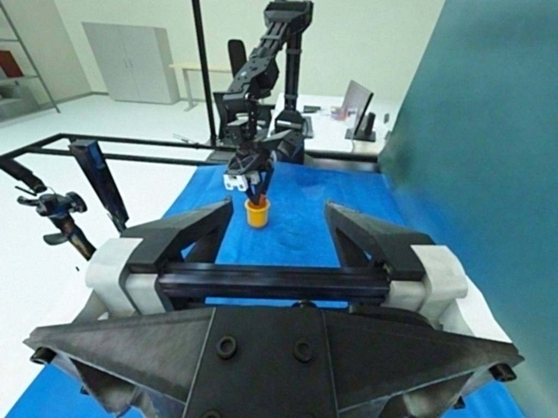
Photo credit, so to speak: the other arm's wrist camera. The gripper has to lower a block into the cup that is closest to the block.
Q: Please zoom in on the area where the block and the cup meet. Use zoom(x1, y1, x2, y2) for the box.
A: zoom(210, 150, 310, 250)
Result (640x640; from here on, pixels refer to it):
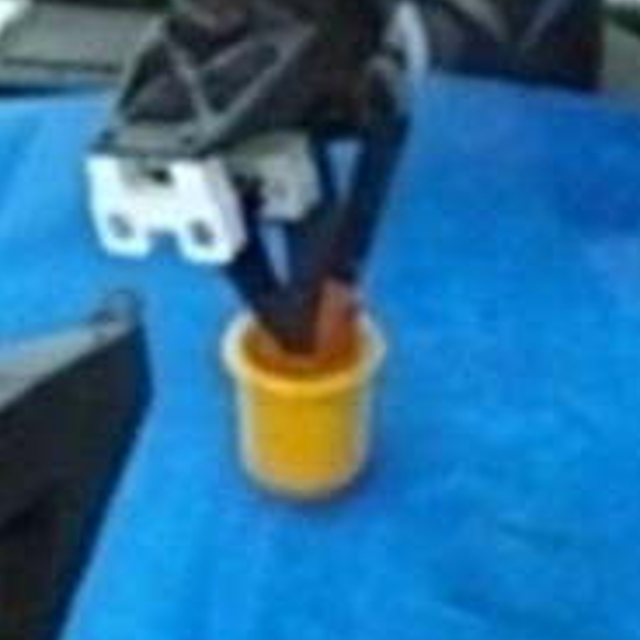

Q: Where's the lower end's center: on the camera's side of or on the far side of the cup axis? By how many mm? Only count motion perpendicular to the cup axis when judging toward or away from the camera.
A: Unclear from this view: somewhere between 11.0 mm to the camera's side and 1.0 mm to the camera's side. I'd look again from closer, or from another side.

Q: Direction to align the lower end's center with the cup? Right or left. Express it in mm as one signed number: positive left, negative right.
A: 2.9

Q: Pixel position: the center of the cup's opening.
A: [304, 342]

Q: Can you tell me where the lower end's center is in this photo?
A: [312, 350]

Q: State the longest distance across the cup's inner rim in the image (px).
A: 130

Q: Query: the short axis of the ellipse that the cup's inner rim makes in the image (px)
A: 77

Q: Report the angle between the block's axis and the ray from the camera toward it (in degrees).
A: 53

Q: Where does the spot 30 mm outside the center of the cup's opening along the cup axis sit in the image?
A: [303, 278]

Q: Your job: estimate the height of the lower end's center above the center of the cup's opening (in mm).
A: 1.2

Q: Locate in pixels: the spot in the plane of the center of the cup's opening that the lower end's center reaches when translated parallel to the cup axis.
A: [312, 353]
